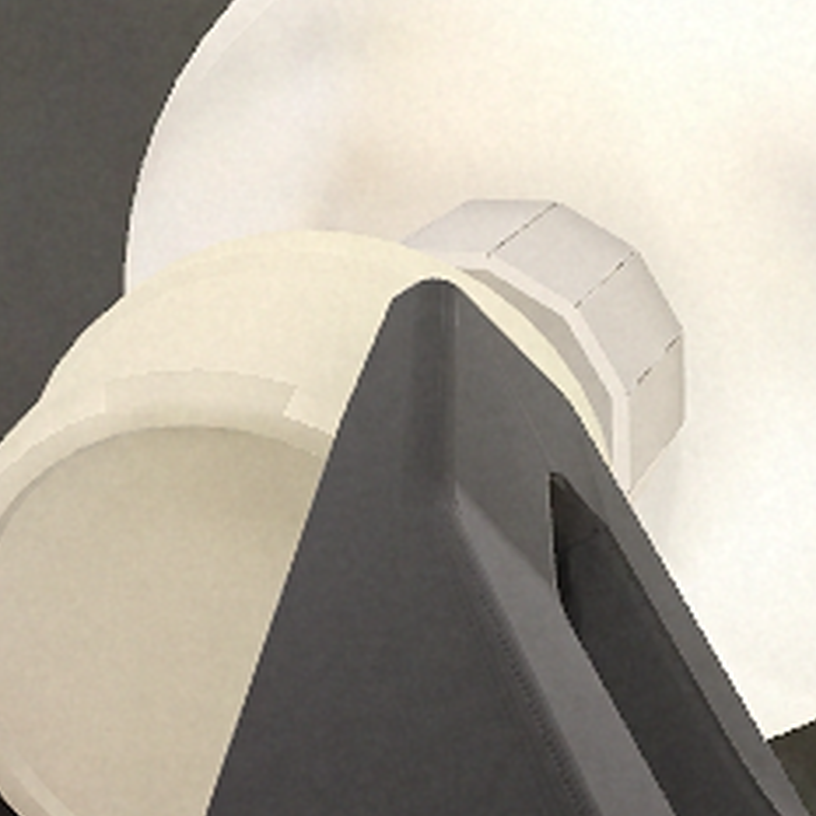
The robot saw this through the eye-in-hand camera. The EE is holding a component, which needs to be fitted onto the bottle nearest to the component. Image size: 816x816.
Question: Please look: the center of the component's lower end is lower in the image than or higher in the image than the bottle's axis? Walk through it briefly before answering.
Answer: Leading end at (327, 502), bottle at (448, 432)
Gap along the axis ≈ 38.6 mm
Pushed straight on, it lands at (493, 355)
Its miss has a component of 81.2 px up in the image
Scale that way ≈ 11.4 px/mm
Offset = 81.2 / 11.4 = 7.1 mm
=> higher
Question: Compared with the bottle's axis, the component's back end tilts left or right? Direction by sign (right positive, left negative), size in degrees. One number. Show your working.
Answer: Leading end at (327, 502)
20 mm back along its center line: (245, 630)
If it were straight, that would be at (209, 606)
The difference has a component of 34.6 px right
At about 15.29 px/mm, that's 34.6 / 15.29 = 2.3 mm
Its back end leans asin(2.3 / 20) = 7° that way, so its leading end points left
=> 7
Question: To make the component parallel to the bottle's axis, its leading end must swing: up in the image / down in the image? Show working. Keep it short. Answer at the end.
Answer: Leading end at (327, 502)
20 mm back along its center line: (245, 630)
If it were straight, that would be at (209, 606)
The difference has a component of 20.7 px down in the image
At about 15.43 px/mm, that's 20.7 / 15.43 = 1.3 mm
Its back end leans asin(1.3 / 20) = 4° that way, so its leading end points up in the image
=> down
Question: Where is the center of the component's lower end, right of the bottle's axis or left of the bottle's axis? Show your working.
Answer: Leading end at (327, 502), bottle at (448, 432)
Gap along the axis ≈ 38.6 mm
Pushed straight on, it lands at (493, 355)
Its miss has a component of 45.1 px right
Scale that way ≈ 11.39 px/mm
Offset = 45.1 / 11.39 = 4.0 mm
=> right
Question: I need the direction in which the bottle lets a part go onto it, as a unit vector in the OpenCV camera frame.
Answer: [0.32, -0.22, 0.92]
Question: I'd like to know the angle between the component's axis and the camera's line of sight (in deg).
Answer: 27
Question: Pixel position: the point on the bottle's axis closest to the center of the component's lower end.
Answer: (275, 592)
